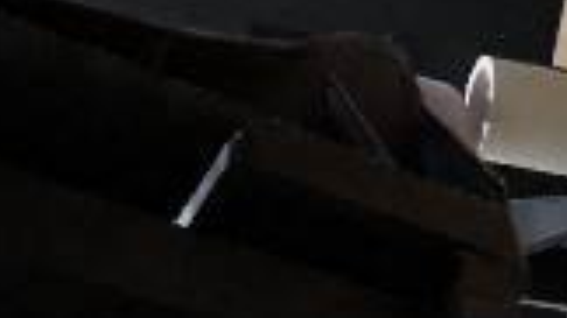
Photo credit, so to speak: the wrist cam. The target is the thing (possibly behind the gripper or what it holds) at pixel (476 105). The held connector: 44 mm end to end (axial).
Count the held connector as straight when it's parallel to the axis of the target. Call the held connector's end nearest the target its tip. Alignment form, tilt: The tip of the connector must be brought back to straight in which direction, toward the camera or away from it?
The tip must be brought back 25° toward the camera.
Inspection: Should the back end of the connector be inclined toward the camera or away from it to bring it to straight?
The back end should be inclined 25° away from the camera.
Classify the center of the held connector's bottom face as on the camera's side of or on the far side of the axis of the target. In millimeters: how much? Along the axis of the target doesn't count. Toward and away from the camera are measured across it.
Hard to tell from this view: probably between 12 mm to the camera's side and 3 mm to the far side. A closer look or another angle would help.
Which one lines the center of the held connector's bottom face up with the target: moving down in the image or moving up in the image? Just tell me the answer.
up
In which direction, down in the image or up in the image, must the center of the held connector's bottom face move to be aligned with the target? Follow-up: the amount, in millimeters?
13 mm up
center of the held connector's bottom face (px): (432, 148)
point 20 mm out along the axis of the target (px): (405, 91)
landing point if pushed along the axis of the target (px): (469, 155)
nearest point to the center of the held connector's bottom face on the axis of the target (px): (440, 98)
